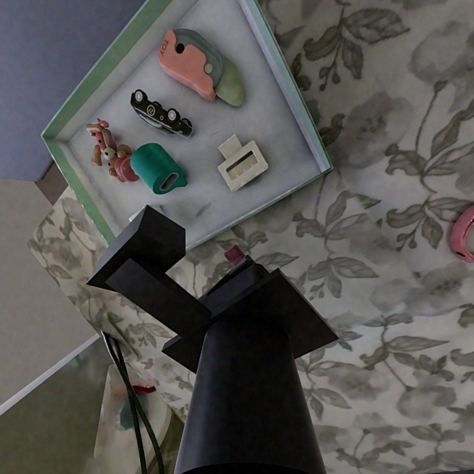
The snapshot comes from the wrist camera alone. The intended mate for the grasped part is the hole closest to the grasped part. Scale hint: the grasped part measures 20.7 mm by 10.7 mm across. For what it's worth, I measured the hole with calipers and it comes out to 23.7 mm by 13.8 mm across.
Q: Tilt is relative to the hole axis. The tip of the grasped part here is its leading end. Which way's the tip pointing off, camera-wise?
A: Toward the camera.
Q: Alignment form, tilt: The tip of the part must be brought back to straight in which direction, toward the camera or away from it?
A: The tip must be brought back 5° away from the camera.
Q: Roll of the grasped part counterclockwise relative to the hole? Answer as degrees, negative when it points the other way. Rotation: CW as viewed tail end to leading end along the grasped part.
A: -1
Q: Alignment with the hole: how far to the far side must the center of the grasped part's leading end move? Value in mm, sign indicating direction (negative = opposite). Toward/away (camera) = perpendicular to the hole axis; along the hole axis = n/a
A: -11
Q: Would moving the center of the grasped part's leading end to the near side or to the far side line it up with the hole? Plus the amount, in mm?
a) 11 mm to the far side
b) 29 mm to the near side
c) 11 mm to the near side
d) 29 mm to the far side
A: c
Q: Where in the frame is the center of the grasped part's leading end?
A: [229, 249]
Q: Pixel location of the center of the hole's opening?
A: [169, 181]
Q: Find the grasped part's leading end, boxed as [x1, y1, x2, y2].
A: [223, 243, 235, 254]
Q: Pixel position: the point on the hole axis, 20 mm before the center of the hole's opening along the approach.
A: [180, 195]
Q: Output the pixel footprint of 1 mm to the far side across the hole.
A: 0.5
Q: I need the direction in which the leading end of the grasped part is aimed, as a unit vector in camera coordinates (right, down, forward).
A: [-0.65, -0.75, -0.11]
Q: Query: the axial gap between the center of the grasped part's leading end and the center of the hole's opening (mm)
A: 103
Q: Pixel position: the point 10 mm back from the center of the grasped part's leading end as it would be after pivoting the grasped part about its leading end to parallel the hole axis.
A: [234, 255]
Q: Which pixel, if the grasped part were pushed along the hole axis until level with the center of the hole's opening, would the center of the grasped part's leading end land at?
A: [172, 185]
